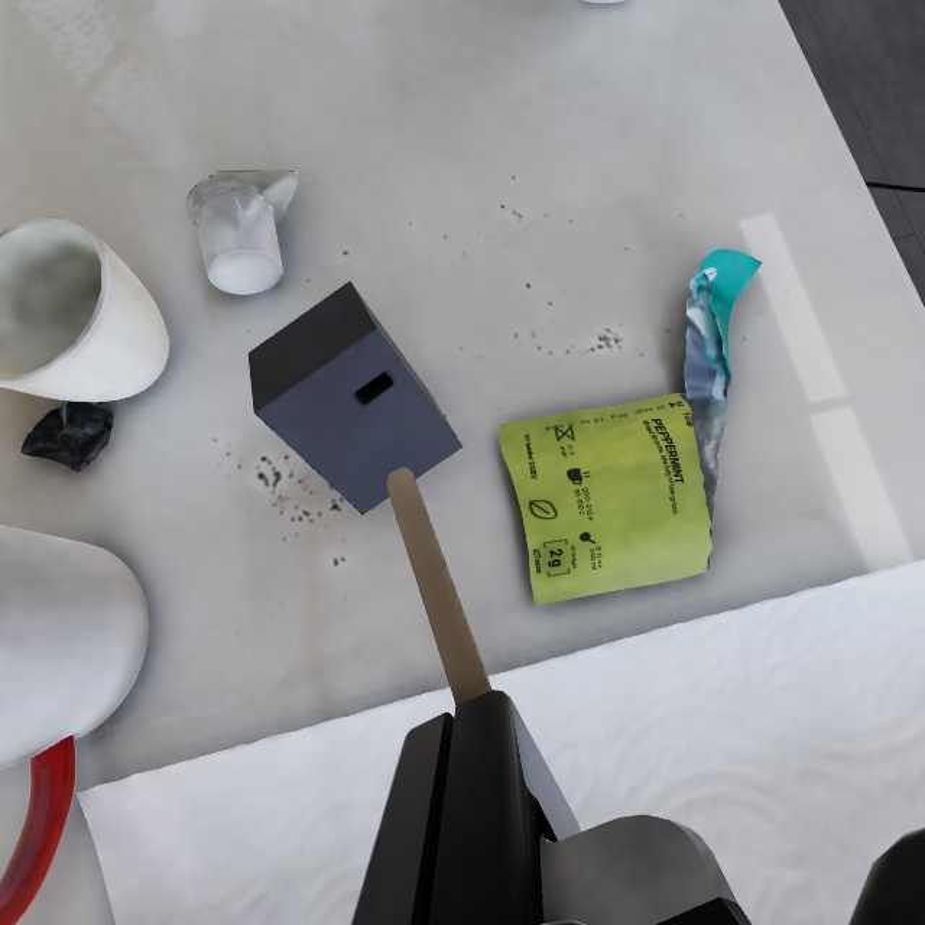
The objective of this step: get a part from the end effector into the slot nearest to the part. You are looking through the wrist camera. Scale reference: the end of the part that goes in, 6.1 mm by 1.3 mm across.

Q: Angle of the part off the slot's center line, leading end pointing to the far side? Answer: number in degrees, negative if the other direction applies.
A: -10
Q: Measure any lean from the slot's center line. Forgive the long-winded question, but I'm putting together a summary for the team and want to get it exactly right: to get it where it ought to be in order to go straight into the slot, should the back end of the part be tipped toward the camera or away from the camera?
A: Toward
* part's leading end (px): (396,471)
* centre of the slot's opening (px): (374,388)
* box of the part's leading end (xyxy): [384, 463, 409, 479]
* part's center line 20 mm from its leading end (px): (424,555)
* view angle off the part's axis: 50°
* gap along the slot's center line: 32.7 mm
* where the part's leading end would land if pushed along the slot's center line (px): (363,392)
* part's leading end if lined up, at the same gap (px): (410,467)
